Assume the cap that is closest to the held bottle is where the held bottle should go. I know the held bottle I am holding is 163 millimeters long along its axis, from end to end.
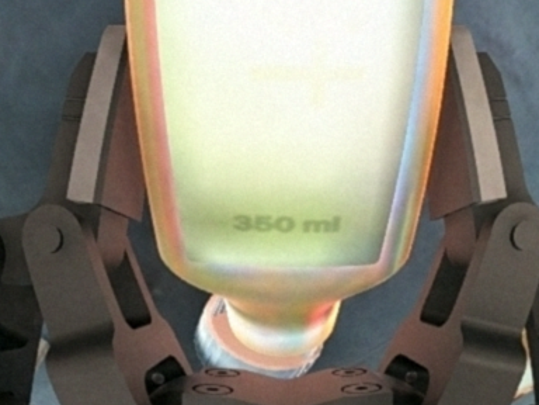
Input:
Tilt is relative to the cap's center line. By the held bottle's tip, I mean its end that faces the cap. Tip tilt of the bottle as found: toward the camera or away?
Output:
As found, the tip is tilted 15° away from the camera.

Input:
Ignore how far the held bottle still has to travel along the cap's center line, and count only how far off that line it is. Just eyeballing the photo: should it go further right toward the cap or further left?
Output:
It should go further left.

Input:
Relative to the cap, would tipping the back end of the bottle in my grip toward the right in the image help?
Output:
Yes

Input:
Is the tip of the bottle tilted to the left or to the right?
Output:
The tip is tilted to the right.
